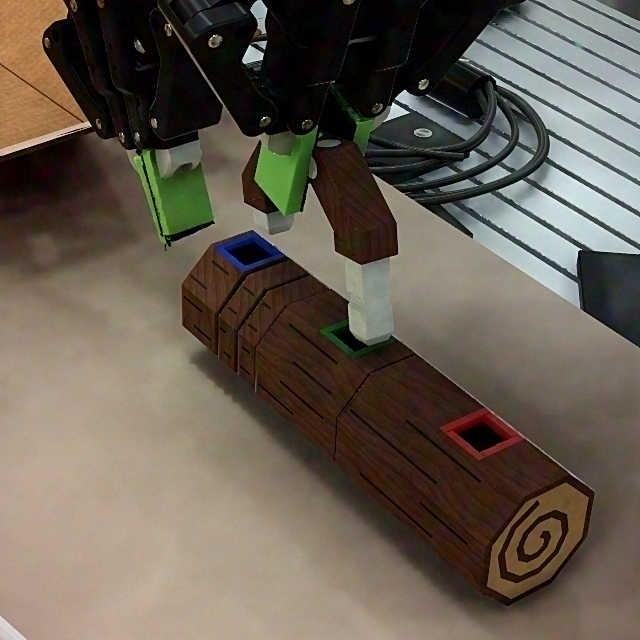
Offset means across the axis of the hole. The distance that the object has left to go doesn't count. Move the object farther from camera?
Yes

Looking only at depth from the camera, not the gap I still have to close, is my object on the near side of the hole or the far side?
It's on the near side.

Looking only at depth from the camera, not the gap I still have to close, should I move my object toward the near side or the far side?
Toward the far side.

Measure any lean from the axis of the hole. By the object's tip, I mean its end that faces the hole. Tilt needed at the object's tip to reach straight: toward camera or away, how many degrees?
Away, 11.0°

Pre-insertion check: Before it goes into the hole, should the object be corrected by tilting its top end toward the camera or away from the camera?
Its top end should be tilted 11.0° toward the camera.

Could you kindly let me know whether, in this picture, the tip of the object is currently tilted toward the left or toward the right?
The tip is tilted toward the right.

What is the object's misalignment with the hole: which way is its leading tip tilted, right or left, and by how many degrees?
Right, 6.8 degrees

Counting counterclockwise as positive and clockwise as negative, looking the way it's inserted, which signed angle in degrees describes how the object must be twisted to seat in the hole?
5.8°

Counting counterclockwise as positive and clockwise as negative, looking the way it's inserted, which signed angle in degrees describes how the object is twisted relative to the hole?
-5.8°

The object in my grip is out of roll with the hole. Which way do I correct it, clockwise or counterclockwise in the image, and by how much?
Counterclockwise, by 5.8°.

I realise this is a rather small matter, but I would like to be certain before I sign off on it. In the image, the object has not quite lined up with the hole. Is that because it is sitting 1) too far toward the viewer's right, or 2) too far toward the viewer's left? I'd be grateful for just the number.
1
